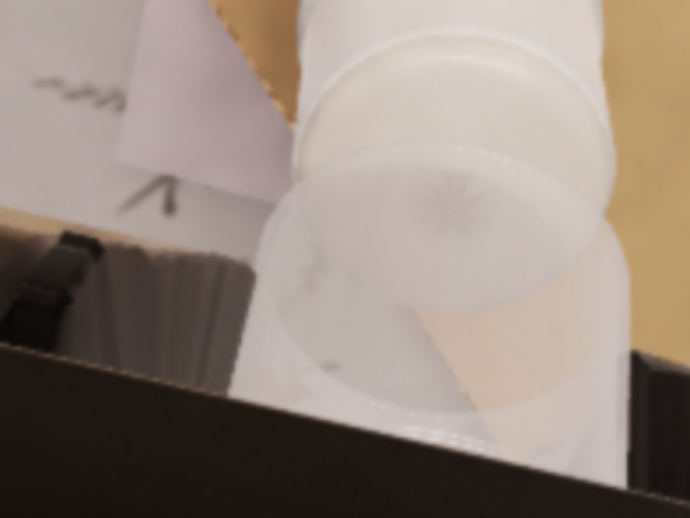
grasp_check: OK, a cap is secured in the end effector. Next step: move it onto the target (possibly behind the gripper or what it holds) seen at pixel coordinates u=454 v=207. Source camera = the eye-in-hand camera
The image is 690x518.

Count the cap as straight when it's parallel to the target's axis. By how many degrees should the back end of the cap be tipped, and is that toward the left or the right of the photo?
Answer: 5°, toward the right.
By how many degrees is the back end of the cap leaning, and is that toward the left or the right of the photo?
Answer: 5°, toward the left.
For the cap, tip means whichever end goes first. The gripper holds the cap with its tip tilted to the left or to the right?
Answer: The tip is tilted to the right.
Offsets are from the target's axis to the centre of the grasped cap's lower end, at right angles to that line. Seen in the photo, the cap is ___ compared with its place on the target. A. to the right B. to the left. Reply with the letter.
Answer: B
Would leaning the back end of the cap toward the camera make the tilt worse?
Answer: No
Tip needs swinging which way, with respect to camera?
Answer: Away from the camera.
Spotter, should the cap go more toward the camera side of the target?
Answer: Yes
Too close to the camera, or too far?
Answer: Too far.
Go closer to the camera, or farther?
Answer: Closer.
